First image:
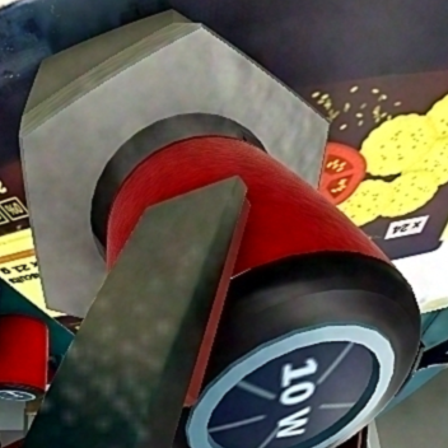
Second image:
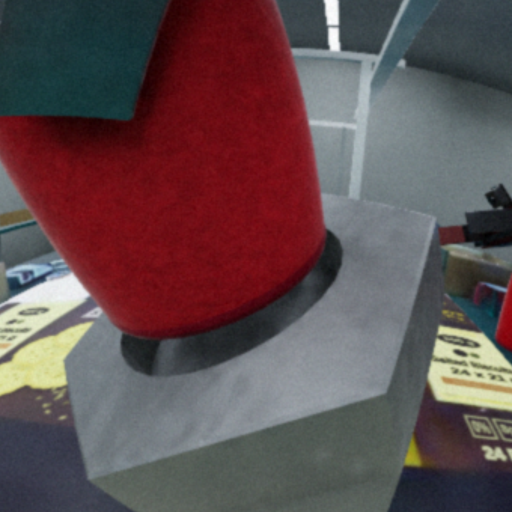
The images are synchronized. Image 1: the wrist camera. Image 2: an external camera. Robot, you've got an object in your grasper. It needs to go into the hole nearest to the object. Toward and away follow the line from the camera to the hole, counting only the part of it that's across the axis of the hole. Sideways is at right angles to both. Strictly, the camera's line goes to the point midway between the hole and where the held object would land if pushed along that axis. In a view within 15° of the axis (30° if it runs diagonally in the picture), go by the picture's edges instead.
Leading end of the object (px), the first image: (203, 226)
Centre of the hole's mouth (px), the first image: (190, 210)
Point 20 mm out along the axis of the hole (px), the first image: (209, 233)
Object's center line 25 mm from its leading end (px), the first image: (221, 260)
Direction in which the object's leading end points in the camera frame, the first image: [-0.27, -0.53, 0.80]
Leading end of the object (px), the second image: (211, 259)
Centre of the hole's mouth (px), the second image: (221, 283)
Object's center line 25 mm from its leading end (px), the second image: (182, 192)
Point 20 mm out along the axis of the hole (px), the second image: (192, 232)
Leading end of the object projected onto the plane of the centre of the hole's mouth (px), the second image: (220, 276)
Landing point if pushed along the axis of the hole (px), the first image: (197, 218)
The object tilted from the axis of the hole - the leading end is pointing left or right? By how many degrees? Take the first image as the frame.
6.1 degrees right
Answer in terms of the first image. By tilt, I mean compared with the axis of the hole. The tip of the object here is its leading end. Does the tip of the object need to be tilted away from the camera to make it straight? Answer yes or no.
no
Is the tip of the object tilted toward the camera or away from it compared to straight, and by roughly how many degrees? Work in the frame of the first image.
Away from the camera, 5.4°
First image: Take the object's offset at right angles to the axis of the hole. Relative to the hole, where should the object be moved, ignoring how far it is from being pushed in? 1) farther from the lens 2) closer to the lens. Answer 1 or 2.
2
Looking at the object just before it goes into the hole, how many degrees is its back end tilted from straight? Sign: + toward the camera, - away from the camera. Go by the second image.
+6.3°
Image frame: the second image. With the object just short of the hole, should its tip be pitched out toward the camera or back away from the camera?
Out toward the camera
